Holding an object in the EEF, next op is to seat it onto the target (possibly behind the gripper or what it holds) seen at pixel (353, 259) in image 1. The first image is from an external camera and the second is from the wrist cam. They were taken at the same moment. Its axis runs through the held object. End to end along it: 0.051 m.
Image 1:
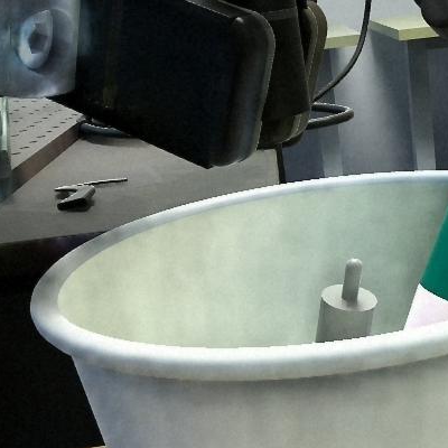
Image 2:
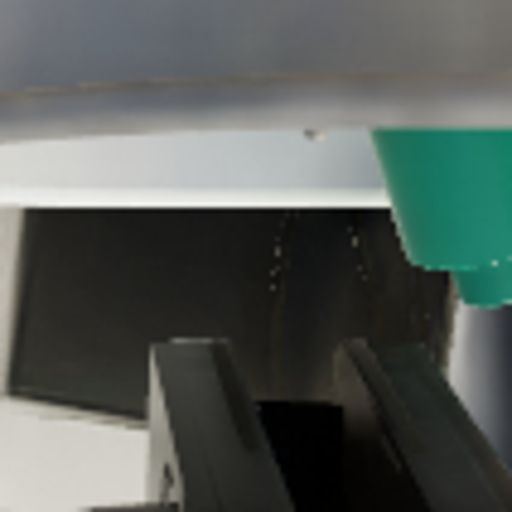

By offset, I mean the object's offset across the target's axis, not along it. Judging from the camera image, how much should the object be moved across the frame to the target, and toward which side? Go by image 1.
9.9 mm toward the right
